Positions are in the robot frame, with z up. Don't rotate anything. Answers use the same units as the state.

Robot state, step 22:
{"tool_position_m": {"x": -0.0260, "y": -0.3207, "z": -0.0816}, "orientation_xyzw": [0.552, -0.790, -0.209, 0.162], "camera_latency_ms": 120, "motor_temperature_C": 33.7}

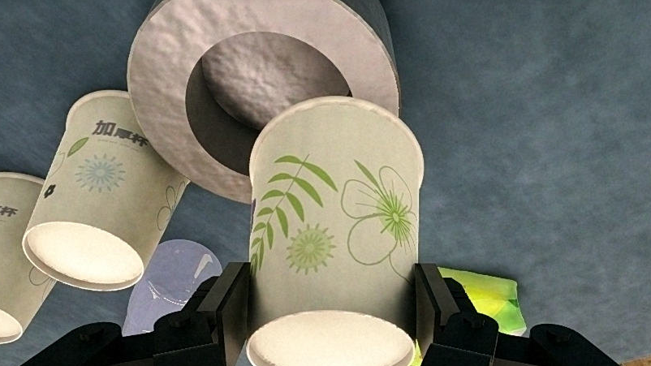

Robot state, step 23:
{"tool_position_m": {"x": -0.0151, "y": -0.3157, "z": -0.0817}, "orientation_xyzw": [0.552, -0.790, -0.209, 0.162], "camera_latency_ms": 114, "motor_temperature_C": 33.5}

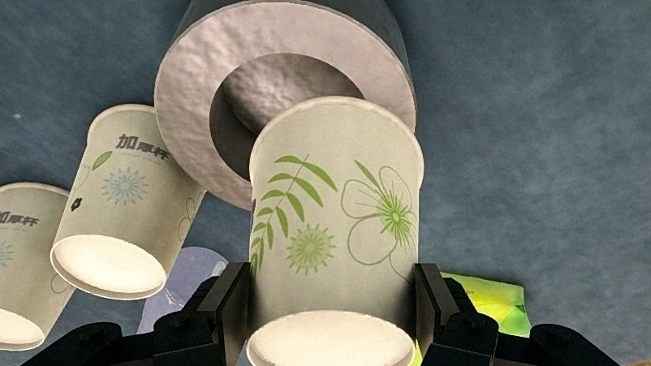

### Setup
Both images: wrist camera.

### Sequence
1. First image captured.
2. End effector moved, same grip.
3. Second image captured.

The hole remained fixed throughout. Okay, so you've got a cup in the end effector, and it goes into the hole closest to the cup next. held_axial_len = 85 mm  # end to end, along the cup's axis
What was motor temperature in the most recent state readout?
33.5 C
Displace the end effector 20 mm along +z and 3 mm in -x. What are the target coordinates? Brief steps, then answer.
Now at {"x": -0.0151, "y": -0.3157, "z": -0.0817}
Move by {"x": -0.0030, "y": 0.0000, "z": 0.0200}
x: -0.0151 - 0.0030 = -0.0181
y: -0.3157 + 0.0000 = -0.3157
z: -0.0817 + 0.0200 = -0.0617
=> {"x": -0.0181, "y": -0.3157, "z": -0.0617}
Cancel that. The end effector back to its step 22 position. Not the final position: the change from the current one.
{"x": -0.0109, "y": -0.0050, "z": 0.0001}
